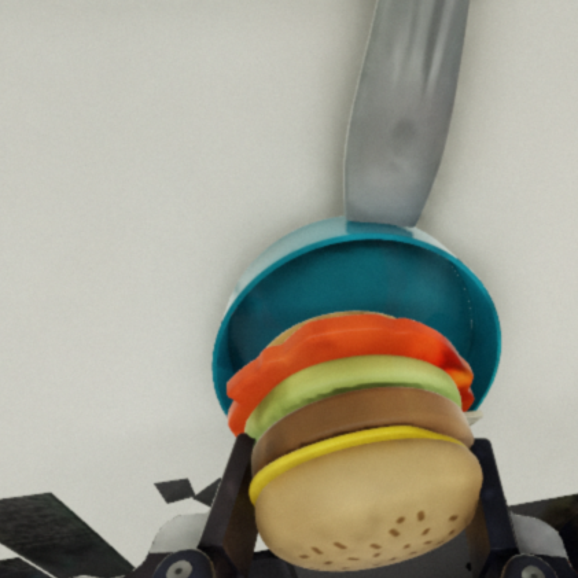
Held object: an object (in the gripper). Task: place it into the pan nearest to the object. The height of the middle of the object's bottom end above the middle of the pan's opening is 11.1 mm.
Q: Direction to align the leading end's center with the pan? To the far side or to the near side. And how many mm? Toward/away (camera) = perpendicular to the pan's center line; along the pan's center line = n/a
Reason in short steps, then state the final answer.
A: Leading end at [343, 372], pan at [365, 384]
Gap along the axis ≈ 11.1 mm
Pushed straight in, it lands at [339, 353]
Its miss has a component of 35.9 px to the near side
Scale that way ≈ 2.06 px/mm
Offset = 35.9 / 2.06 = 17.4 mm
Final answer: Far side, 17.4 mm

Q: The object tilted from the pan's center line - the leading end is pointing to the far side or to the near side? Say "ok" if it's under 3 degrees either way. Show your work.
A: Leading end at [343, 372]
50 mm back along its center line: [370, 508]
If it were straight, that would be at [367, 489]
The difference has a component of 24.2 px to the far side
At about 1.95 px/mm, that's 24.2 / 1.95 = 12.4 mm
Its rear end leans asin(12.4 / 50) = 14° that way, so its leading end points to the near side
Final answer: Near side
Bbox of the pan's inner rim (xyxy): [217, 240, 496, 469]
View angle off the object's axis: 53 degrees
